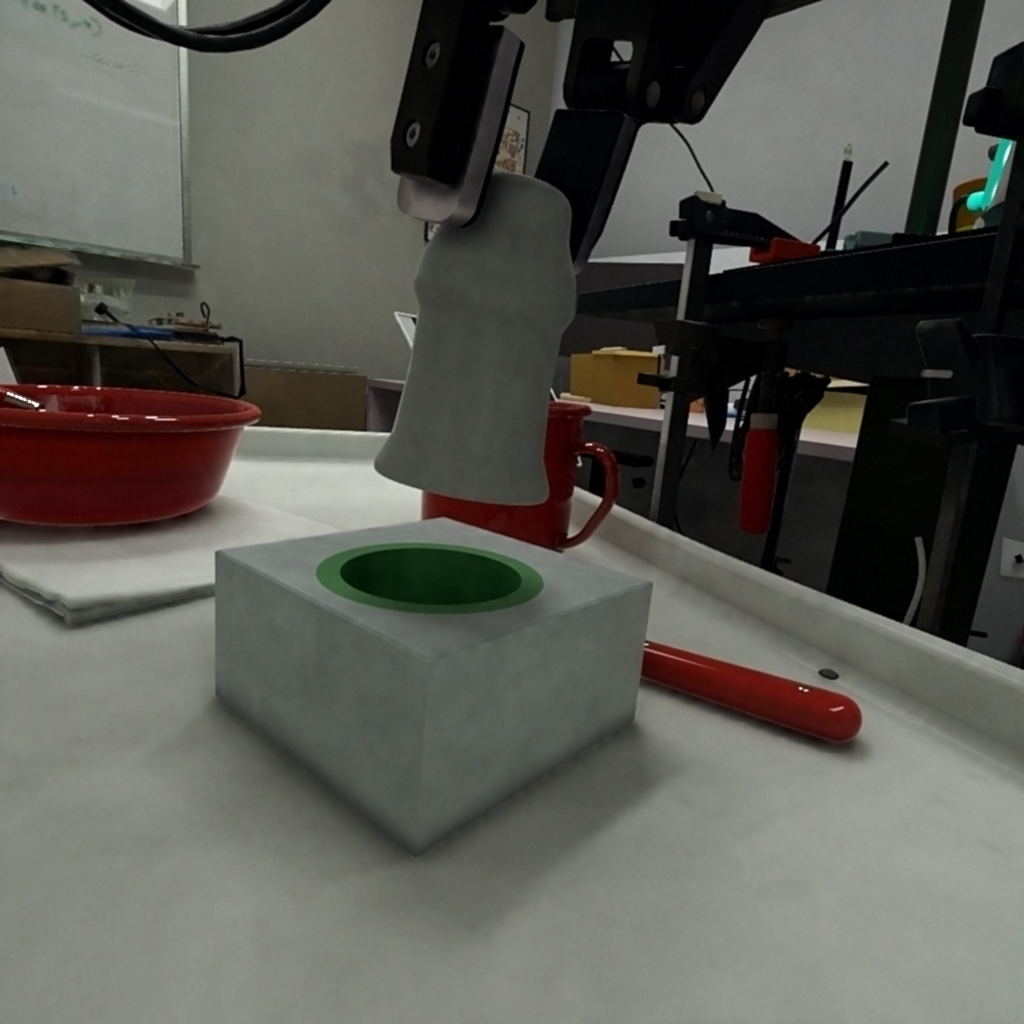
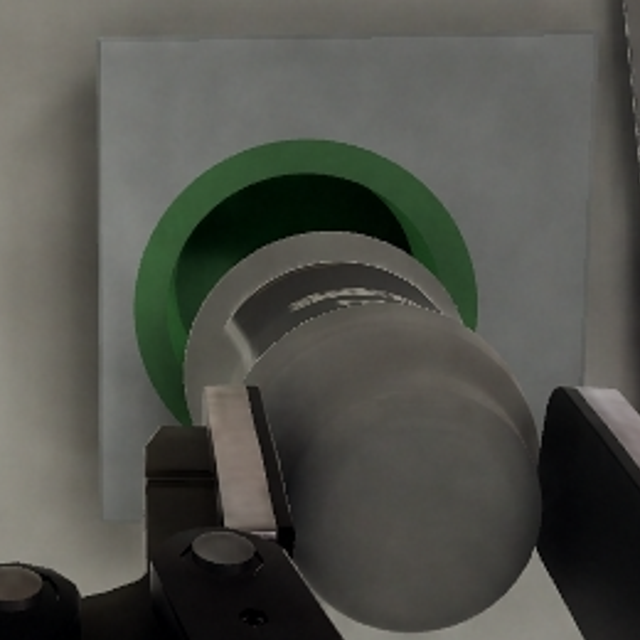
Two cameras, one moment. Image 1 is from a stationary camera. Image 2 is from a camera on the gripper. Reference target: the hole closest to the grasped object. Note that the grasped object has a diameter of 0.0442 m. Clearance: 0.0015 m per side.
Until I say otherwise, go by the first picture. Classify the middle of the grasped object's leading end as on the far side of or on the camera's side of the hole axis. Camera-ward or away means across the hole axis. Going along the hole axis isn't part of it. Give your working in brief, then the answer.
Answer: Leading end at (461, 483), hole at (432, 572)
Gap along the axis ≈ 24.9 mm
Pushed straight in, it lands at (454, 577)
Its miss has a component of 3.4 px towards the camera
Scale that way ≈ 1.18 px/mm
Offset = 3.4 / 1.18 = 2.9 mm
So: Camera's side
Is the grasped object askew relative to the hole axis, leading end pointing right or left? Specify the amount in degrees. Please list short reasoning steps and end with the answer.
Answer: Leading end at (461, 483)
50 mm back along its center line: (498, 279)
If it were straight, that would be at (476, 276)
The difference has a component of 21.5 px right
At about 4.22 px/mm, that's 21.5 / 4.22 = 5.1 mm
Its back end leans asin(5.1 / 50) = 6° that way, so its leading end points left
So: Left, 6°
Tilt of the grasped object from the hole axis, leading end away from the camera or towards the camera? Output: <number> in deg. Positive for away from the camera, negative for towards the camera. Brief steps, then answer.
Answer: If it were straight, the grasped object would be seen about 80° from end-on
It's seen about 81° from end-on
Its back end leans 81 - 80 = 1° away from the camera, so its leading end points towards the camera
So: -1
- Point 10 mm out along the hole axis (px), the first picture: (434, 536)
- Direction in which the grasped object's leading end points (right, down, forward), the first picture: [-0.19, 0.96, 0.19]
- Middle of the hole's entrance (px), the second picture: (303, 310)
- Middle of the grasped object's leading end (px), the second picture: (324, 370)
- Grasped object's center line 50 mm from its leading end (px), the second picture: (383, 465)
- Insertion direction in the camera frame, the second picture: [0.11, -0.14, 0.98]
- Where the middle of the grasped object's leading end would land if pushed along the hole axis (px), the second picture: (315, 345)
